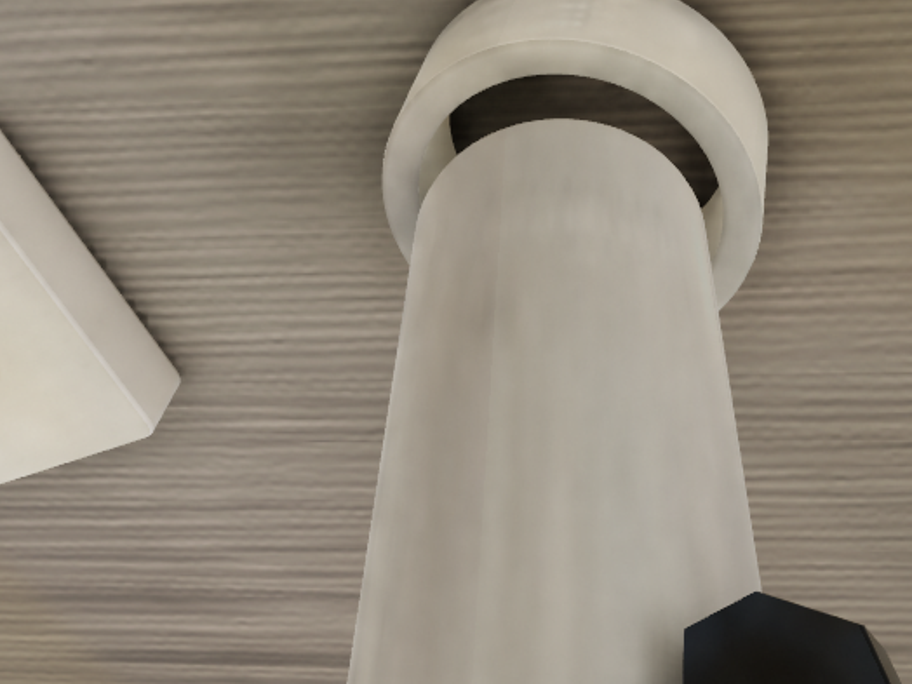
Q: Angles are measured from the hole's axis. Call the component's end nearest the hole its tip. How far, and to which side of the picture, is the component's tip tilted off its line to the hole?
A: 9° to the left

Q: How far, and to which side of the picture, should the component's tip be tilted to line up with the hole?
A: 9° to the right

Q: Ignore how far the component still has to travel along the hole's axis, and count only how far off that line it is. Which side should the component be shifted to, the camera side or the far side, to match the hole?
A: The far side, 1.6 mm.

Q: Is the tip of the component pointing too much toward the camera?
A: No

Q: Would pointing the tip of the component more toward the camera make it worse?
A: No

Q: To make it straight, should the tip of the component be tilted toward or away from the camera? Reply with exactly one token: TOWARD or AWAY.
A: TOWARD
